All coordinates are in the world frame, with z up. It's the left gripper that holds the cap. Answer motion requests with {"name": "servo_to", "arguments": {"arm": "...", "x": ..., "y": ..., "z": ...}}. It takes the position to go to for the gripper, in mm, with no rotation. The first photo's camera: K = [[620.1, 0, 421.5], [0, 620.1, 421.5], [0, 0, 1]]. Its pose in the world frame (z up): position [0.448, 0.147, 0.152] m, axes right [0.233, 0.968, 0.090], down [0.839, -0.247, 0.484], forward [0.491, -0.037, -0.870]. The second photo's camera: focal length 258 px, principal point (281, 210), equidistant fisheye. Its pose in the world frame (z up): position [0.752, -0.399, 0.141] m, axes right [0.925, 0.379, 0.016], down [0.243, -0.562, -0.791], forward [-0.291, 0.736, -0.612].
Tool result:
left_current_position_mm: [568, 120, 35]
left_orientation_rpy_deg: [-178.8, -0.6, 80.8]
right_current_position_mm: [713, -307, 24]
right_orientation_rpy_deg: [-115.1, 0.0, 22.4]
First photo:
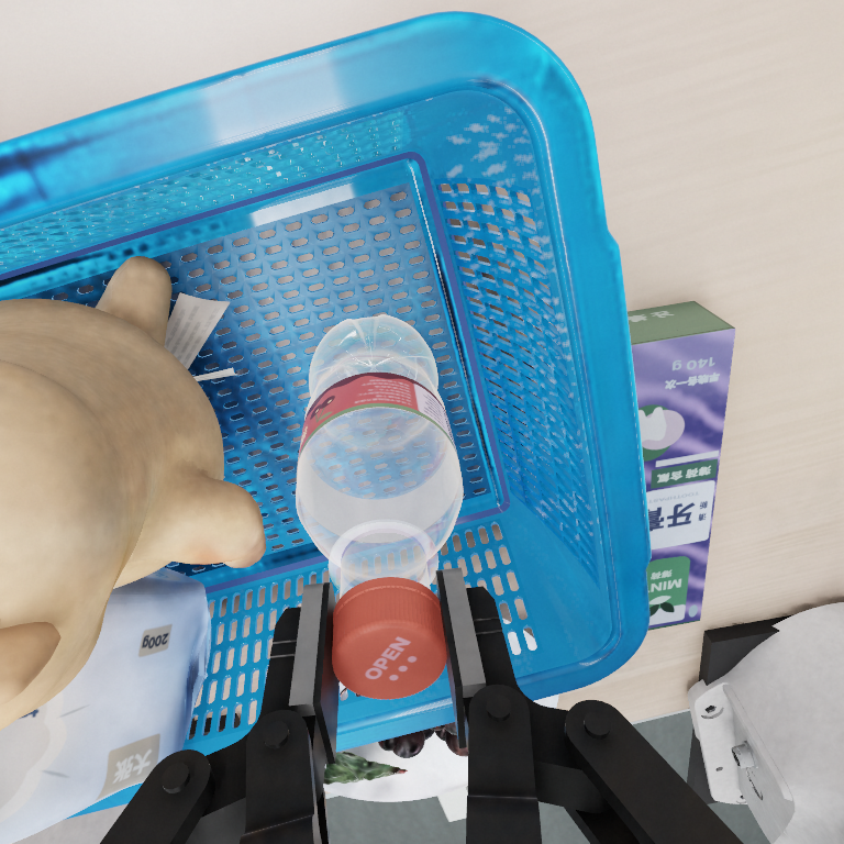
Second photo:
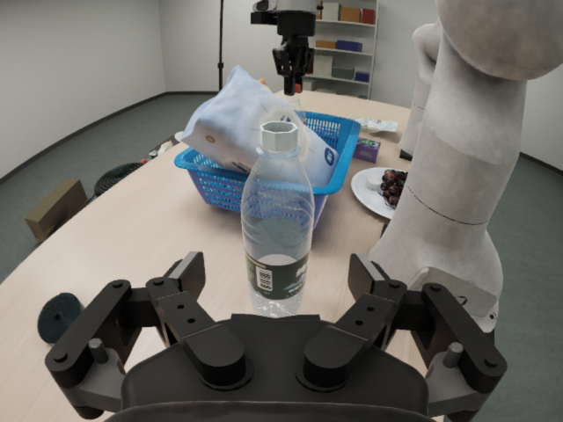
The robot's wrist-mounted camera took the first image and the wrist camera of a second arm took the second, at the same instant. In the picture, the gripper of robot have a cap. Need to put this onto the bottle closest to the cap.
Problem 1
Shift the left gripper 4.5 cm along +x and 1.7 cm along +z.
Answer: {"name": "servo_to", "arguments": {"arm": "left", "x": 613, "y": 120, "z": 52}}

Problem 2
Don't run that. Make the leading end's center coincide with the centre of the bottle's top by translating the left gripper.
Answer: {"name": "servo_to", "arguments": {"arm": "left", "x": 568, "y": 120, "z": 16}}
